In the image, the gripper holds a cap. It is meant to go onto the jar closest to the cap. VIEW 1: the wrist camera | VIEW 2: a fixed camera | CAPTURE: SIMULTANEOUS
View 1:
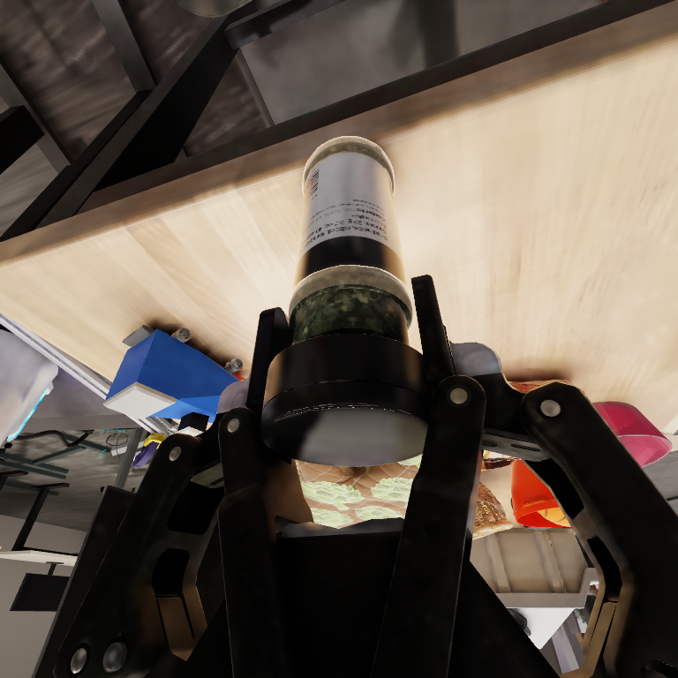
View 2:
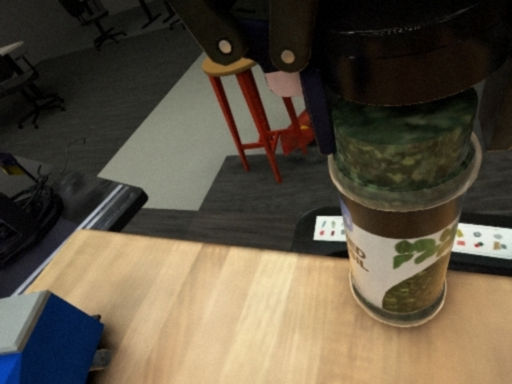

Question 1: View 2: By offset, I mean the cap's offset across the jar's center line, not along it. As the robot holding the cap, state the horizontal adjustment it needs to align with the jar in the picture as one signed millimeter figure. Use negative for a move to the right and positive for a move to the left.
+2.0 mm
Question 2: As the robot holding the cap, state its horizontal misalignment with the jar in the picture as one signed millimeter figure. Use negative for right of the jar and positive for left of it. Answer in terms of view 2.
-2.0 mm
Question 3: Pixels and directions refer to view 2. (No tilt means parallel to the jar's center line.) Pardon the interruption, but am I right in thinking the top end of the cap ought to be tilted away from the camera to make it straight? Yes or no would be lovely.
Yes
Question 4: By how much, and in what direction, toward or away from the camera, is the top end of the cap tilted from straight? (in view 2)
2° toward the camera
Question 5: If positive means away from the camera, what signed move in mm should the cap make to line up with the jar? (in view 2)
-8.3 mm
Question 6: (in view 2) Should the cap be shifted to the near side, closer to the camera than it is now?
Yes
